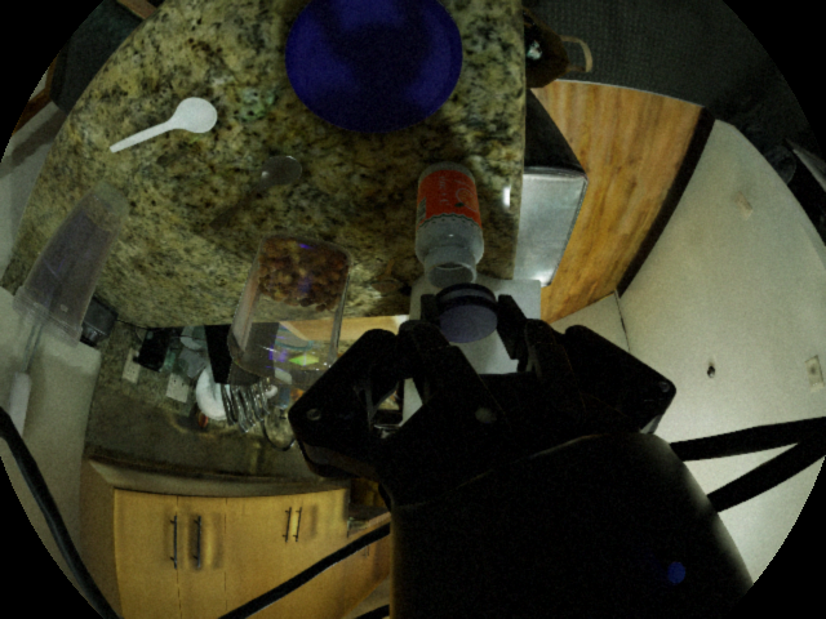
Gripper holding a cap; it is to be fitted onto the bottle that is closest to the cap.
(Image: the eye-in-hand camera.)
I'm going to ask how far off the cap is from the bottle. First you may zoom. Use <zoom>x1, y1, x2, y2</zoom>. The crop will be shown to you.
<zoom>370, 230, 540, 400</zoom>
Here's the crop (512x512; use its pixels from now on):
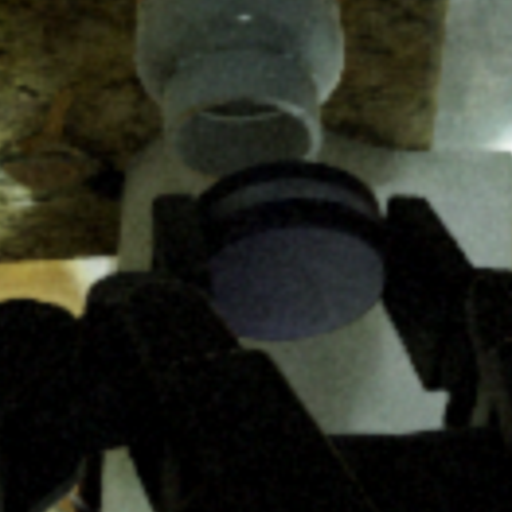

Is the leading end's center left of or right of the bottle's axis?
right

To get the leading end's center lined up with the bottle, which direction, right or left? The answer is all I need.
left

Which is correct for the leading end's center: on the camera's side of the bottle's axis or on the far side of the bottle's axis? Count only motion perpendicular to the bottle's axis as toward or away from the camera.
camera's side

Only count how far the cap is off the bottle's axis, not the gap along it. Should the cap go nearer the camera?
No

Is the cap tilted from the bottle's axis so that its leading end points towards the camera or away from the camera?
away

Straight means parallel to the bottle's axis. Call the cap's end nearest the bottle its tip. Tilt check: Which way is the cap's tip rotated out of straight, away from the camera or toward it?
The tip is rotated 11° away from the camera.

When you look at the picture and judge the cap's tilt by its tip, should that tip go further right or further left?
The tip should go further right.

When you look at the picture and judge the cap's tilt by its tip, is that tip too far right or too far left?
The tip is too far left.
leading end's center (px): [282, 228]
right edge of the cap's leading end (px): [380, 220]
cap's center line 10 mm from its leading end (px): [287, 268]
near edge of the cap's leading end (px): [280, 158]
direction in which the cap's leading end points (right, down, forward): [0.01, -0.77, 0.64]
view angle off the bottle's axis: 56°
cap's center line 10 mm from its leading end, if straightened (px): [283, 273]
